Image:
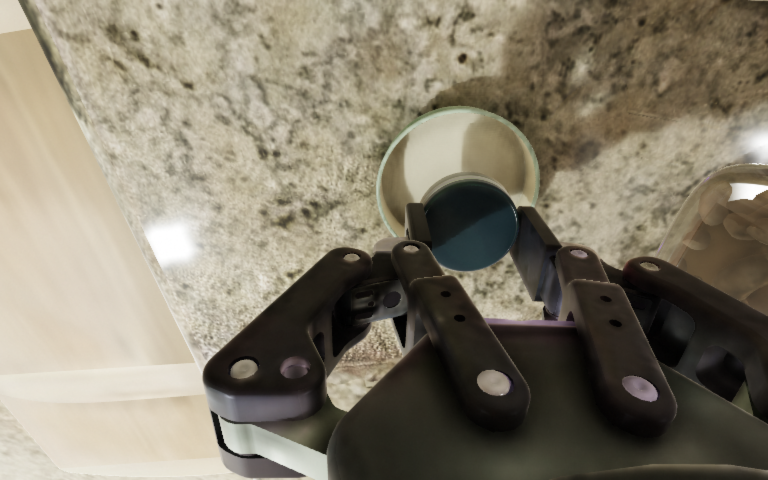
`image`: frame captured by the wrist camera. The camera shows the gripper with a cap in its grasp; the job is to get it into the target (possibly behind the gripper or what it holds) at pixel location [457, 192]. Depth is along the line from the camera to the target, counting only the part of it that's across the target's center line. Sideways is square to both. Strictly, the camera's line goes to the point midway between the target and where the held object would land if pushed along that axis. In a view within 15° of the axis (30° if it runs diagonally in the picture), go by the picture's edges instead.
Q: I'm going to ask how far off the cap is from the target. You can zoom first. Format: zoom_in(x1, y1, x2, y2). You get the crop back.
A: zoom_in(330, 100, 600, 370)
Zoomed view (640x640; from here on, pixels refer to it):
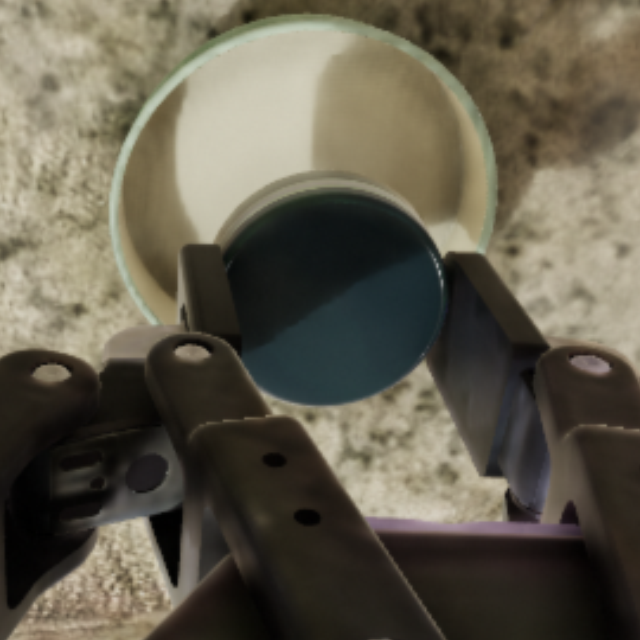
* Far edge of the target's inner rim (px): [351, 367]
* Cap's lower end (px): [318, 276]
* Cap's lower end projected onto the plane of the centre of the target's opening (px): [307, 244]
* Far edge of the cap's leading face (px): [349, 367]
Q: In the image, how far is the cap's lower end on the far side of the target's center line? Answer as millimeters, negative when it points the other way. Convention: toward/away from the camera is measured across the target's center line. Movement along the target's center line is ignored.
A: 5
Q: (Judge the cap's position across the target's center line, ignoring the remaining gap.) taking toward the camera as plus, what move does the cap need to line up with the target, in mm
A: +5 mm
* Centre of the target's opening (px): [301, 219]
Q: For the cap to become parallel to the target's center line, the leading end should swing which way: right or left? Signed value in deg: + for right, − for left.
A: -0.7
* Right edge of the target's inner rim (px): [485, 154]
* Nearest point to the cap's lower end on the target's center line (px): [311, 249]
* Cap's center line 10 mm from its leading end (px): [325, 300]
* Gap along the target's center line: 14 mm
